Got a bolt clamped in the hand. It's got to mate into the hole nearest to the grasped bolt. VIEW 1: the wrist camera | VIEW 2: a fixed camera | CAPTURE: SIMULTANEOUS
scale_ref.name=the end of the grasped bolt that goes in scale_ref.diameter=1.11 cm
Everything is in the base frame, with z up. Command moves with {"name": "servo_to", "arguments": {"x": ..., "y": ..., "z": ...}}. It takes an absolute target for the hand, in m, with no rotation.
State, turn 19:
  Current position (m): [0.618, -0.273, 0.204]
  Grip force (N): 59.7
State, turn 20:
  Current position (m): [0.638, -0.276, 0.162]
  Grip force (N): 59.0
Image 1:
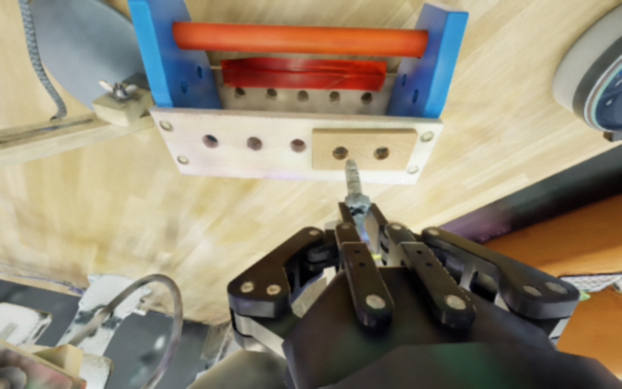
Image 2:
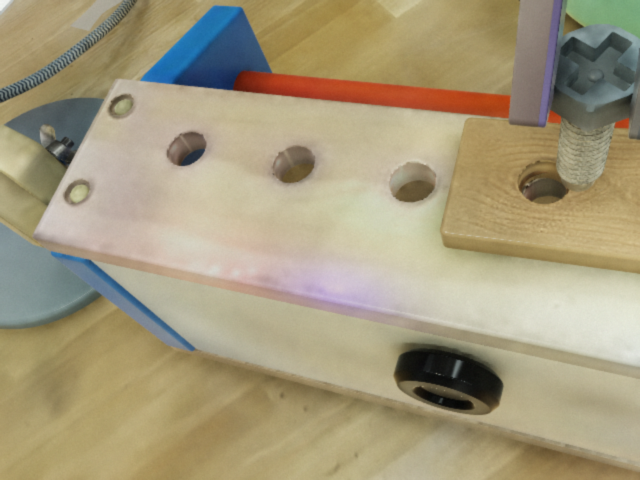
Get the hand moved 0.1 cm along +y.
{"name": "servo_to", "arguments": {"x": 0.638, "y": -0.275, "z": 0.162}}
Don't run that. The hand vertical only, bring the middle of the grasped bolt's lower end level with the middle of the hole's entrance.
{"name": "servo_to", "arguments": {"x": 0.638, "y": -0.276, "z": 0.154}}
